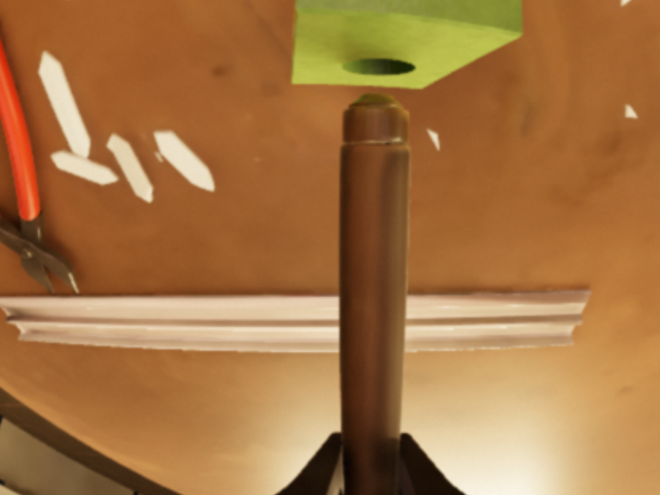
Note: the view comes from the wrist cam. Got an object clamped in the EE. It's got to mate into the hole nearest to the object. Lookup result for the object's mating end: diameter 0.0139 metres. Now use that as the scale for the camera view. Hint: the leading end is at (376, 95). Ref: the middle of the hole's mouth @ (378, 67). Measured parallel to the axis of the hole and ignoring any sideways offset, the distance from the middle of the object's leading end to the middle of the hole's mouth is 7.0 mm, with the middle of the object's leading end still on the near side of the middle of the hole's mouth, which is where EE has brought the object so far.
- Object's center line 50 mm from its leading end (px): (372, 333)
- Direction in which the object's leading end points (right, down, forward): [0.02, -0.96, -0.28]
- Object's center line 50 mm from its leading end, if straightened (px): (372, 335)
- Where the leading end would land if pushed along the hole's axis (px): (376, 62)

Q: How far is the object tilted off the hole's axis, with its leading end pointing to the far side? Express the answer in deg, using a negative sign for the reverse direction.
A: -1

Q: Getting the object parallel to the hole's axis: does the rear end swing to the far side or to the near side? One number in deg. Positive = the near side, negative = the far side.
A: 1

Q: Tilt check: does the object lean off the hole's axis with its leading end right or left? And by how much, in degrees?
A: 0 degrees

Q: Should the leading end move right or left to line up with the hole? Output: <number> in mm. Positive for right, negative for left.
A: 0

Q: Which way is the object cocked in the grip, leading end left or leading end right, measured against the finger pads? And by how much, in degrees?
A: 0 degrees

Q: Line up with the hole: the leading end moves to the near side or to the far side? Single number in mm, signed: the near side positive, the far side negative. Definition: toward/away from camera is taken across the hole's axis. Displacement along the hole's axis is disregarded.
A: -5
